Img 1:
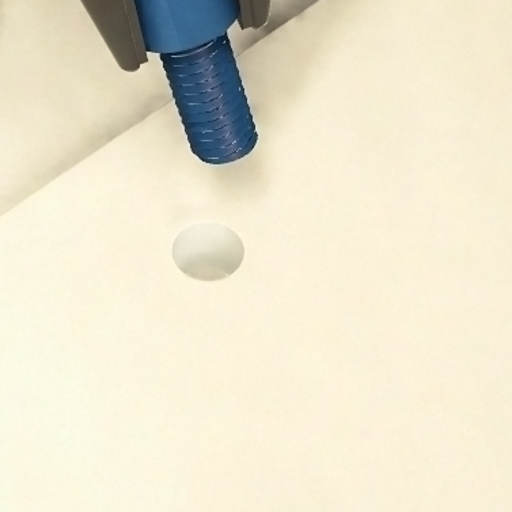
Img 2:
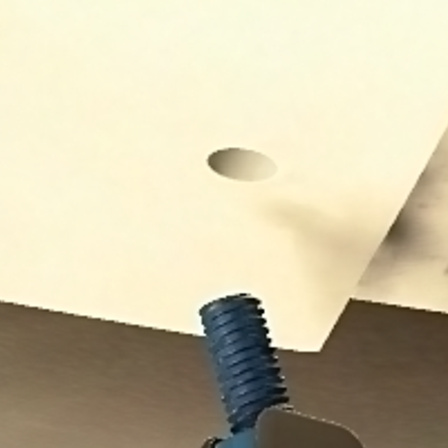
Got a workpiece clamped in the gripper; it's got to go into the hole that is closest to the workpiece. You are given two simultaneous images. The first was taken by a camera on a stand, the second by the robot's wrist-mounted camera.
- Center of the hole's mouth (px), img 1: (208, 250)
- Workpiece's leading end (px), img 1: (224, 144)
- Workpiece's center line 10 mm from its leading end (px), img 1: (202, 75)
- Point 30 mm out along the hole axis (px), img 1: (211, 98)
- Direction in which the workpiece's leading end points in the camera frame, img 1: [0.31, 0.74, 0.60]
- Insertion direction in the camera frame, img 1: [0.05, 0.55, 0.83]
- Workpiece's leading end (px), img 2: (229, 305)
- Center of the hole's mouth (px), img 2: (242, 166)
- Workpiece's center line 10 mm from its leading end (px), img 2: (249, 378)
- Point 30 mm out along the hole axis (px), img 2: (208, 387)
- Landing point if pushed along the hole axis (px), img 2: (248, 179)
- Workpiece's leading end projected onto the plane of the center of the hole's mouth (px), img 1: (221, 230)
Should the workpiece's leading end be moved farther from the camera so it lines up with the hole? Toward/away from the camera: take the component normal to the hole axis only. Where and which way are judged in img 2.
No
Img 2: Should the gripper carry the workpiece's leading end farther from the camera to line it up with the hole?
No
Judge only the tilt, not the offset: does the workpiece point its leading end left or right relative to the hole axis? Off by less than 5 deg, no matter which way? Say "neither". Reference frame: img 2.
Left
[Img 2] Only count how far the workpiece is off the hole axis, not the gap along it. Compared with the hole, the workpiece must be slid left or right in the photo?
Left
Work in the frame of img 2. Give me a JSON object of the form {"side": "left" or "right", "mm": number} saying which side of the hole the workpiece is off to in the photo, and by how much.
{"side": "right", "mm": 1.0}
